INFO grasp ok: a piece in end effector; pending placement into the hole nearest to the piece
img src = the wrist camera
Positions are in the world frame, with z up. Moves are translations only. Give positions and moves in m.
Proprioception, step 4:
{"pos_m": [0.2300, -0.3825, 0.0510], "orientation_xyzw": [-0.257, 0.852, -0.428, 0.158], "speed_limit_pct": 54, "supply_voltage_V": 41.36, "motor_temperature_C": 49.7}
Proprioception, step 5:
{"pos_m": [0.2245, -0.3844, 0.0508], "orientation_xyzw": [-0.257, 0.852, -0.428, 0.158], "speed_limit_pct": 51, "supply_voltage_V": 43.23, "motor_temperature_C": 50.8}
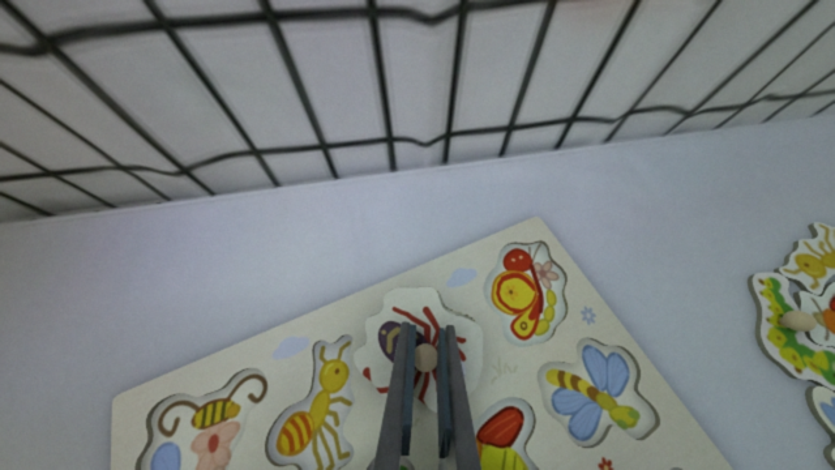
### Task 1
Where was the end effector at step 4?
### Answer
[0.2300, -0.3825, 0.0510]

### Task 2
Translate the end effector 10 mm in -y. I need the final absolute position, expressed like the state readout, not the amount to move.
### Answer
[0.2245, -0.3944, 0.0508]
